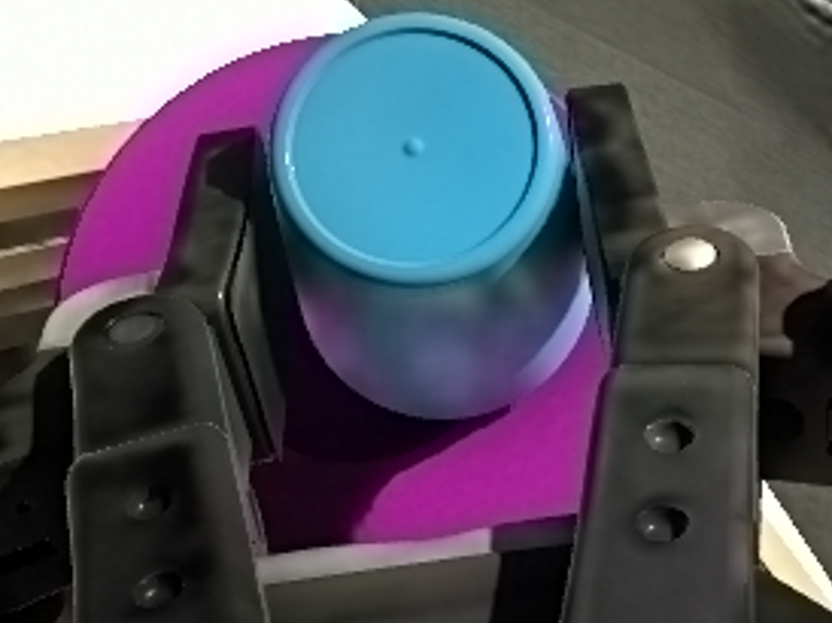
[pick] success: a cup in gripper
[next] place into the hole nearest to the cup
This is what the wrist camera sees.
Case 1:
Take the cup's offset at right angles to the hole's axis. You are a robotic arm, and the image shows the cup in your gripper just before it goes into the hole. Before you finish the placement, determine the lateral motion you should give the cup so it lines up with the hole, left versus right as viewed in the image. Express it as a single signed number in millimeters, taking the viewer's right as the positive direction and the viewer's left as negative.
-13.2 mm

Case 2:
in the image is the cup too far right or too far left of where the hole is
too far right
